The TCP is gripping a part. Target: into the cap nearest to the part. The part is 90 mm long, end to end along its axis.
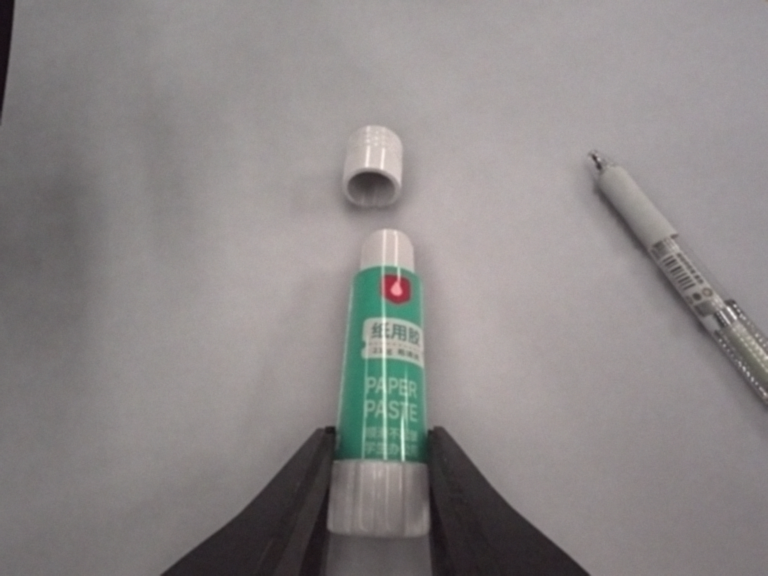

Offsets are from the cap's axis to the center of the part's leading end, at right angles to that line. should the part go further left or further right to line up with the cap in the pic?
further left
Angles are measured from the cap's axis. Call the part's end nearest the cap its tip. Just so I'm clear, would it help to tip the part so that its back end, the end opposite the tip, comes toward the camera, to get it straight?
No
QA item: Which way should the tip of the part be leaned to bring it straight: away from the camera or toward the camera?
The tip should be leaned 6° toward the camera.
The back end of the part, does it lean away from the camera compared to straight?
No
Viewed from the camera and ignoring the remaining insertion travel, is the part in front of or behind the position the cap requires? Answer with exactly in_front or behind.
in_front
